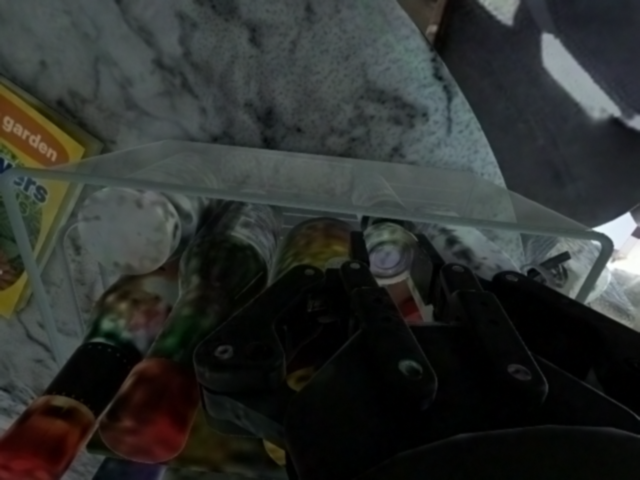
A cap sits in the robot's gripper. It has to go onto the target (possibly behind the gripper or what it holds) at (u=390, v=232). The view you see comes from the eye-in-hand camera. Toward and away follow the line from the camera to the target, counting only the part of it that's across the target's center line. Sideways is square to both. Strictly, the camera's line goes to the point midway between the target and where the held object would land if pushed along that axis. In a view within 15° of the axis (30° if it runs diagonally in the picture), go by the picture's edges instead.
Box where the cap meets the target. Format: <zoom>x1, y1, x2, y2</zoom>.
<zoom>330, 210, 430, 310</zoom>
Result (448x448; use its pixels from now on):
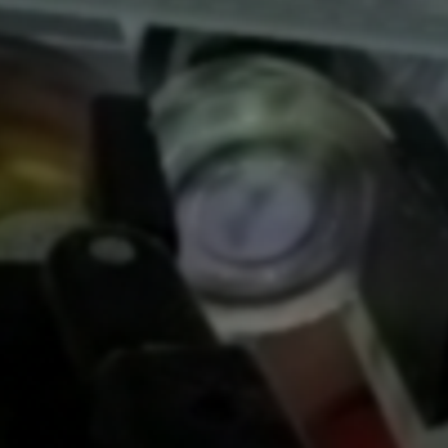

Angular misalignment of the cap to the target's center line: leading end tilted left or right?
Right

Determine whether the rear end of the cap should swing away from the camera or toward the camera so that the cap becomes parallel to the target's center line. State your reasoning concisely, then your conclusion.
If it were straight, the cap would be seen about 28° from end-on
It's seen about 35° from end-on
Its rear end leans 35 - 28 = 7° away from the camera, so its leading end points toward the camera
Answer: Toward

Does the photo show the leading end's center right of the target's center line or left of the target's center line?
Left

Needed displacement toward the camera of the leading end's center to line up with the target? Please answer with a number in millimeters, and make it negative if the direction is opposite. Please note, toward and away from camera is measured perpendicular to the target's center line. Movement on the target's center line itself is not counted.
4.2

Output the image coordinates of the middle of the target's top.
(269, 99)

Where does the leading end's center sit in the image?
(239, 155)

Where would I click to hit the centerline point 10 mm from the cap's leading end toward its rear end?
(251, 202)

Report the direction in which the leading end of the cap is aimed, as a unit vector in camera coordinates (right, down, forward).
[0.02, -0.54, 0.84]

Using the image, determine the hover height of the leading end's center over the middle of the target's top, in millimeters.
2.1 mm

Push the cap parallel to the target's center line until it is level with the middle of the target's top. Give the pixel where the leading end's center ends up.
(235, 148)
